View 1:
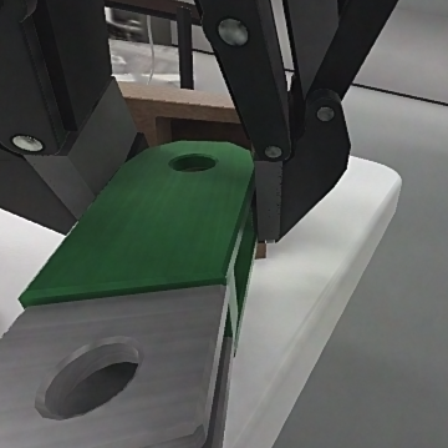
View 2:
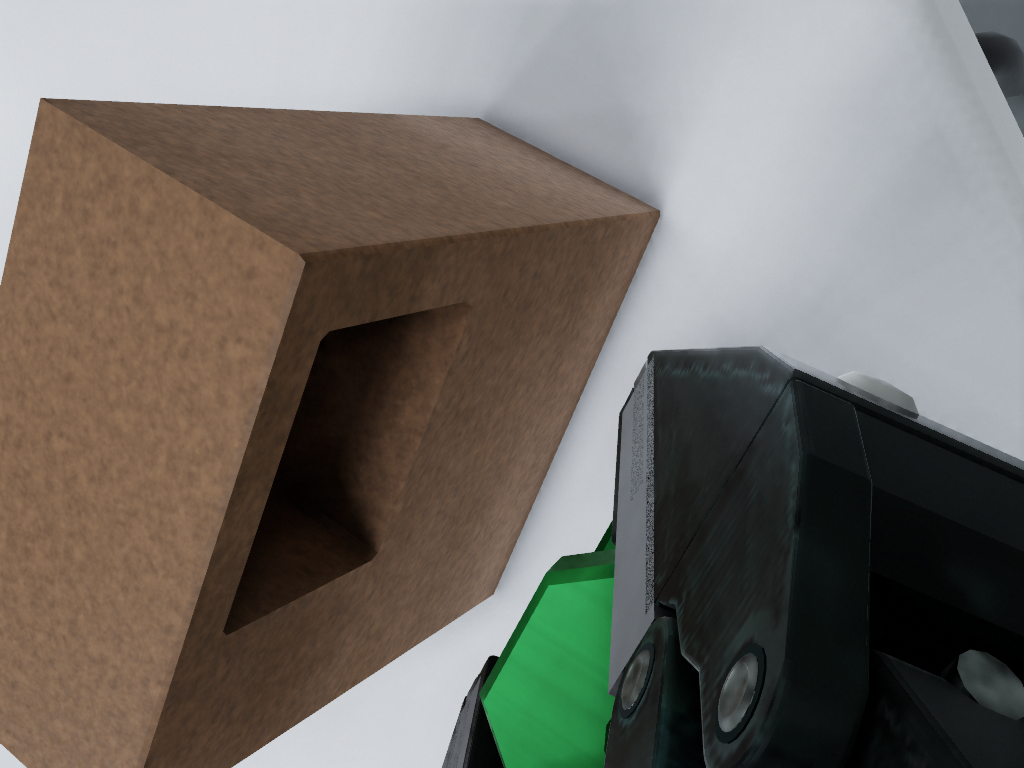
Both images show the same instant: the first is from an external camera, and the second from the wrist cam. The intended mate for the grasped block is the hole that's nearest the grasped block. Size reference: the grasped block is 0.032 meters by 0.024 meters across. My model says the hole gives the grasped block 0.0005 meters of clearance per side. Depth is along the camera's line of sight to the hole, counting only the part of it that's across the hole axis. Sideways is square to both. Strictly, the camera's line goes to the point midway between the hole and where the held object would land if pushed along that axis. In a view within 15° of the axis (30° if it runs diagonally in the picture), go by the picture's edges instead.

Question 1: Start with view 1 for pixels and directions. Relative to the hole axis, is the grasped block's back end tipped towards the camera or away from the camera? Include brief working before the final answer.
If it were straight, the grasped block would be seen about 23° from end-on
It's seen about 30° from end-on
Its back end leans 30 - 23 = 7° away from the camera, so its leading end points towards the camera
Final answer: away
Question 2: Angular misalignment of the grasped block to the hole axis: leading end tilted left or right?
right
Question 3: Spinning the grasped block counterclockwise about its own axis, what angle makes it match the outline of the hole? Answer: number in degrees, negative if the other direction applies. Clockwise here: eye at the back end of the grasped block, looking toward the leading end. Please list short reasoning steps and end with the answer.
Across its leading end, its midline runs from (180, 173) to (237, 173)
Matched to the hole, that would run from (180, 172) to (237, 175)
So it's rolled about 4° counterclockwise
Final answer: -4
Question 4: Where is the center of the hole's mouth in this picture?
(208, 151)
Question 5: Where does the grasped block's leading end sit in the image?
(209, 173)
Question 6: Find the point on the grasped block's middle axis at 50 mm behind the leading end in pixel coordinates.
(162, 292)
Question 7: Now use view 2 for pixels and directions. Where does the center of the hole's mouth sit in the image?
(353, 462)
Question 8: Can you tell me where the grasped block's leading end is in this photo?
(566, 577)
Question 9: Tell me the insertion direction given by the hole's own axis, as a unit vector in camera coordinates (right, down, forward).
[-0.80, -0.48, 0.35]
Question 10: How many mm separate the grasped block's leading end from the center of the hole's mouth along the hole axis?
24.5 mm
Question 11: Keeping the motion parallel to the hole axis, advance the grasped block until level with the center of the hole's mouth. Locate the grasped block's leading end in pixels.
(359, 440)
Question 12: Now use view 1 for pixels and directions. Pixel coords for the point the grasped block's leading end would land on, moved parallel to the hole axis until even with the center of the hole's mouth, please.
(215, 150)
